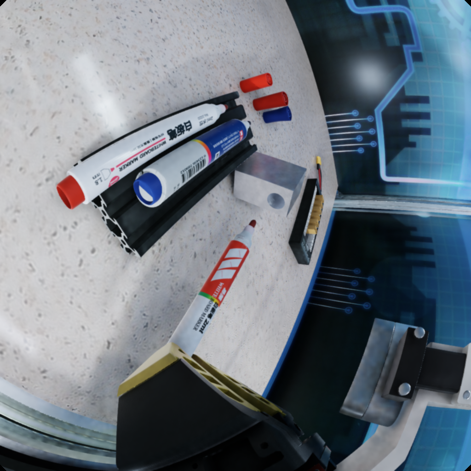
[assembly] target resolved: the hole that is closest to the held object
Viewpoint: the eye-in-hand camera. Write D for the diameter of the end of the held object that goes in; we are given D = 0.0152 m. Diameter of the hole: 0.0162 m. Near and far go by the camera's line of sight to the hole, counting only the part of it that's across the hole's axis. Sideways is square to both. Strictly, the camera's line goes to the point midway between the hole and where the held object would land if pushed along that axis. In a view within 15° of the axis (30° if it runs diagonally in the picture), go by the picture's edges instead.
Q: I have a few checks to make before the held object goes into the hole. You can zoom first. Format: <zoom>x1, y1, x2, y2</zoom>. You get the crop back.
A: <zoom>200, 190, 320, 310</zoom>
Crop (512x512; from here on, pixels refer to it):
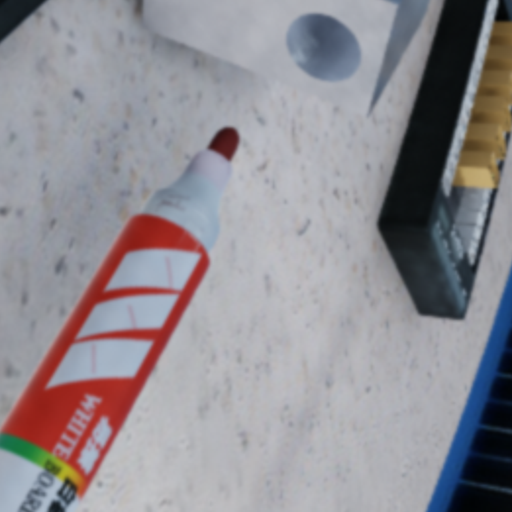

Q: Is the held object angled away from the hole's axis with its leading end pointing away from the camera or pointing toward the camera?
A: Toward

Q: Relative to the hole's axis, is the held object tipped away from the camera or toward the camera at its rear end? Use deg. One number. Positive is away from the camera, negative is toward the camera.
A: +7.0

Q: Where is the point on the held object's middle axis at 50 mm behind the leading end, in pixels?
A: [97, 365]

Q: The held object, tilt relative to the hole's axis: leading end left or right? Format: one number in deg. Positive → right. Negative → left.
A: -4.9

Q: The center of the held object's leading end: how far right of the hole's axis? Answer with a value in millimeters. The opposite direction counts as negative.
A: -5

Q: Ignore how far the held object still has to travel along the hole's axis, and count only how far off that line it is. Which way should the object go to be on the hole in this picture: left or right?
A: right

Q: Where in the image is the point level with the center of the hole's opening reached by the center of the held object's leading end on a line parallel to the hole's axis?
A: [305, 29]

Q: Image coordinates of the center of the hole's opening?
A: [323, 48]

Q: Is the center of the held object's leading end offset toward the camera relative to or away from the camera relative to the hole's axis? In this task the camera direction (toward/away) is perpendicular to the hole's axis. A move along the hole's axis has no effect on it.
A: Toward

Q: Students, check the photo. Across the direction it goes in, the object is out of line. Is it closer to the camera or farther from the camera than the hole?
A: Closer

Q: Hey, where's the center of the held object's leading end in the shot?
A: [233, 129]
